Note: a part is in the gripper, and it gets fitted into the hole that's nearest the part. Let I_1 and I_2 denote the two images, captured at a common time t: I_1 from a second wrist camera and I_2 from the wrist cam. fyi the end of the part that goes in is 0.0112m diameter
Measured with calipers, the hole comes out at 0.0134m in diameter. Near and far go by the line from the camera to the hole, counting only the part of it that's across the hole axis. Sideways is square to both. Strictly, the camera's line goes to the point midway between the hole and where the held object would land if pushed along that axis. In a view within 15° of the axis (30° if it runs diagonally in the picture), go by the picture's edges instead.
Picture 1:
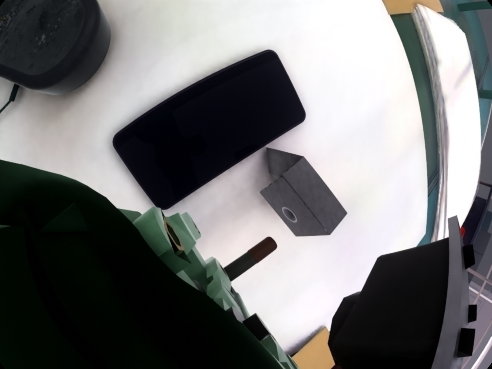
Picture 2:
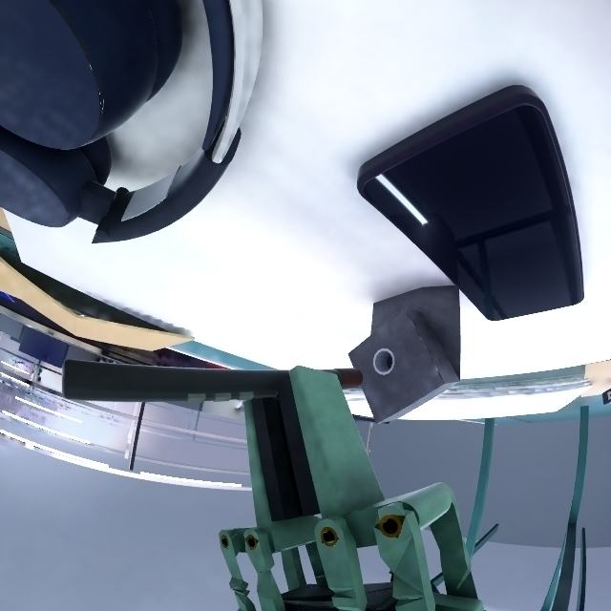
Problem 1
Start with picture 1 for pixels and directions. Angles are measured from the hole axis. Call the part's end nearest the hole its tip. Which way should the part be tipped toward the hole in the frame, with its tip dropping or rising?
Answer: rising
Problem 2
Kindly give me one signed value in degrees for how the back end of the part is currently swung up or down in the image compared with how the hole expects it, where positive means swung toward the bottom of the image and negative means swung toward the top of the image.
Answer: -6°
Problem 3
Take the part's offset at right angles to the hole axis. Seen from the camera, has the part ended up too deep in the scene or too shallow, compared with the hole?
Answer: Too shallow
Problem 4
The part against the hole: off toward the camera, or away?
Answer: toward the camera
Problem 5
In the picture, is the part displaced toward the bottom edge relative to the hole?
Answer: Yes
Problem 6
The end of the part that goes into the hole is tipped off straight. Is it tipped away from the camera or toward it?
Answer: away
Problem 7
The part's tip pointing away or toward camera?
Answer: away
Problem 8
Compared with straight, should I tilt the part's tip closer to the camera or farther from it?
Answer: Closer to the camera.
